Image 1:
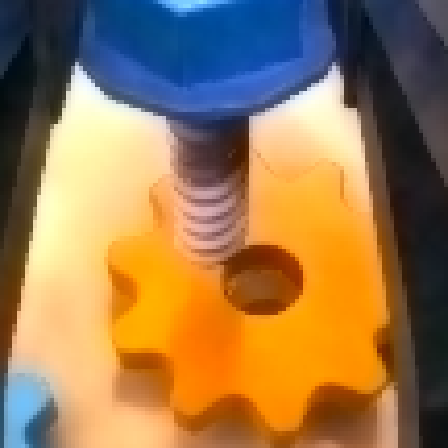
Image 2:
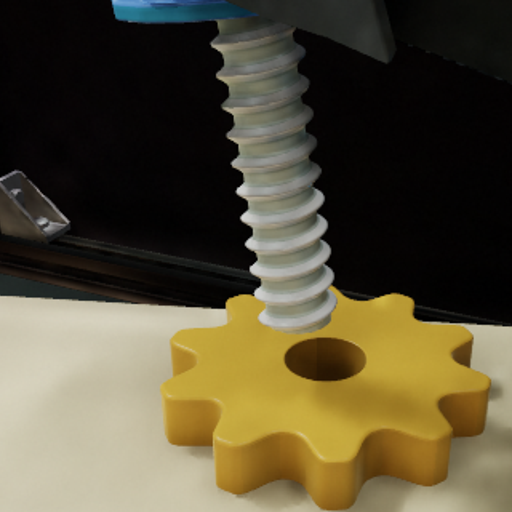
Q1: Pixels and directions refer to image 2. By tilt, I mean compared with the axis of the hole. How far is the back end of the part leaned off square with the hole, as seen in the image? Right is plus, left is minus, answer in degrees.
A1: -8°

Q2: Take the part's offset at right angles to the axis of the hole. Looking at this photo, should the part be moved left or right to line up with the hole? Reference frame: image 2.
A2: It should be moved right.

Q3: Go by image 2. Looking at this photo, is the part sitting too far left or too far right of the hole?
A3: It's sitting too far left.

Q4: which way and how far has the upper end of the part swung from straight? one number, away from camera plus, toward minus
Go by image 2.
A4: +3°

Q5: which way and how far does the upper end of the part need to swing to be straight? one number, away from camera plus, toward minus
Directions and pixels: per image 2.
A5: -3°

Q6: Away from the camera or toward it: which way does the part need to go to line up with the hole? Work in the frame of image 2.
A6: away

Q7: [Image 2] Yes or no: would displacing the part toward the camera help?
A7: No

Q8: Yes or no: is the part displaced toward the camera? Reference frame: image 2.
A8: Yes
